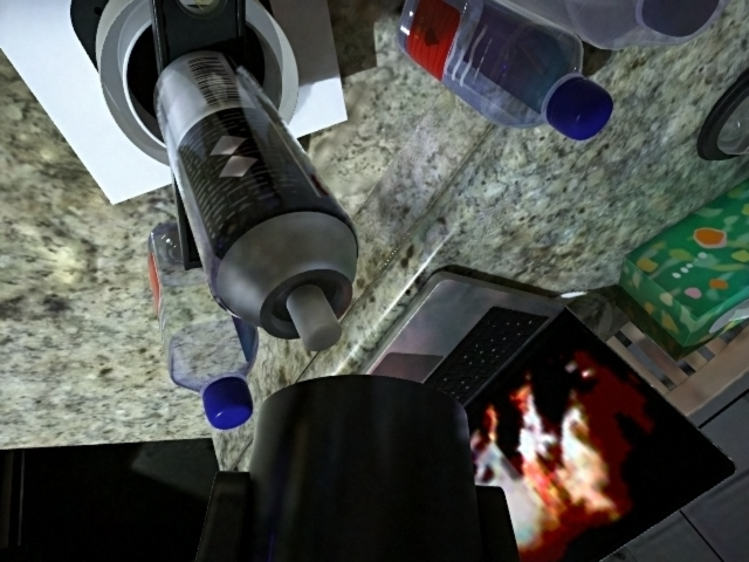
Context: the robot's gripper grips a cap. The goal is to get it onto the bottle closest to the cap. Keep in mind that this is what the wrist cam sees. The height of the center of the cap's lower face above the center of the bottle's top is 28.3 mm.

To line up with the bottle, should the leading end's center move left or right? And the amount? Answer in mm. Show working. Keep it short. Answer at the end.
Leading end at [362, 423], bottle at [324, 339]
Gap along the axis ≈ 28.3 mm
Pushed straight on, it lands at [322, 339]
Its miss has a component of 1.2 px left
Scale that way ≈ 3.52 px/mm
Offset = 1.2 / 3.52 = 0.3 mm
Answer: 0.3 mm right
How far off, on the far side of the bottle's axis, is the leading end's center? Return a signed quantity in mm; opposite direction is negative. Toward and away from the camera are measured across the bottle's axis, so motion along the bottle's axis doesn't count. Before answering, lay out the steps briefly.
Leading end at [362, 423], bottle at [324, 339]
Gap along the axis ≈ 28.3 mm
Pushed straight on, it lands at [322, 339]
Its miss has a component of 0.9 px toward the camera
Scale that way ≈ 1.99 px/mm
Offset = 0.9 / 1.99 = 0.5 mm
Answer: -0.5
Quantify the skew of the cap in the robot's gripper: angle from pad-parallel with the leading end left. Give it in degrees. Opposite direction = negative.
-1
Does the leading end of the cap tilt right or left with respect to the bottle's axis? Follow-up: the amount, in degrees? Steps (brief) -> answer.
Leading end at [362, 423]
20 mm back along its center line: [360, 510]
If it were straight, that would be at [399, 499]
The difference has a component of 40.0 px left
At about 4.57 px/mm, that's 40.0 / 4.57 = 8.8 mm
Its rear end leans asin(8.8 / 20) = 26° that way, so its leading end points right
Answer: 26 degrees right
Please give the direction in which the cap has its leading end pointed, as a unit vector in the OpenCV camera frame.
[0.01, -0.77, 0.64]
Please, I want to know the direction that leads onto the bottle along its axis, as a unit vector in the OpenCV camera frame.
[-0.42, -0.66, 0.62]
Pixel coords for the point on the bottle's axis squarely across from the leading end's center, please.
[364, 423]
